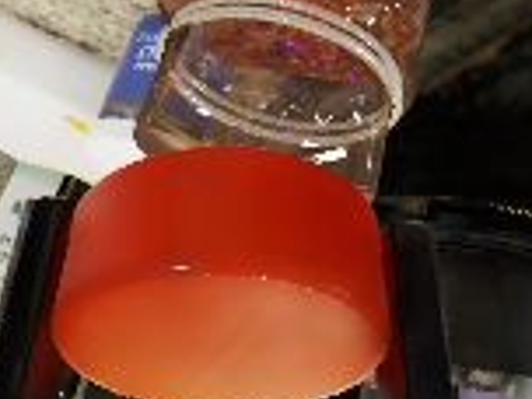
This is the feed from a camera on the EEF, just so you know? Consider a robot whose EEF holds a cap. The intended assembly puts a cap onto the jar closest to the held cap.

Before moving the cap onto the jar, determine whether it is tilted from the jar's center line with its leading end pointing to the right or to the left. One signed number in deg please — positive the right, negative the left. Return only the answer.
-12

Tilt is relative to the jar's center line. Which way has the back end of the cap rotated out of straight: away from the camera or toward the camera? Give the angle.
Toward the camera, 21°

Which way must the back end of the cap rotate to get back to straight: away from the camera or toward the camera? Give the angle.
Away from the camera, 21°

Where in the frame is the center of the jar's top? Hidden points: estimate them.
[250, 173]

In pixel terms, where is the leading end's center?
[225, 241]

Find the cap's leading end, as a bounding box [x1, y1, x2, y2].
[73, 142, 377, 312]

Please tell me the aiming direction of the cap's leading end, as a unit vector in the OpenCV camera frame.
[0.03, -0.74, 0.68]

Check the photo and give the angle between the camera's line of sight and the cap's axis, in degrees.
57

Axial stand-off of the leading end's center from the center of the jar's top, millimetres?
16.2 mm

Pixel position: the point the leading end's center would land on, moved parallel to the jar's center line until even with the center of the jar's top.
[248, 164]
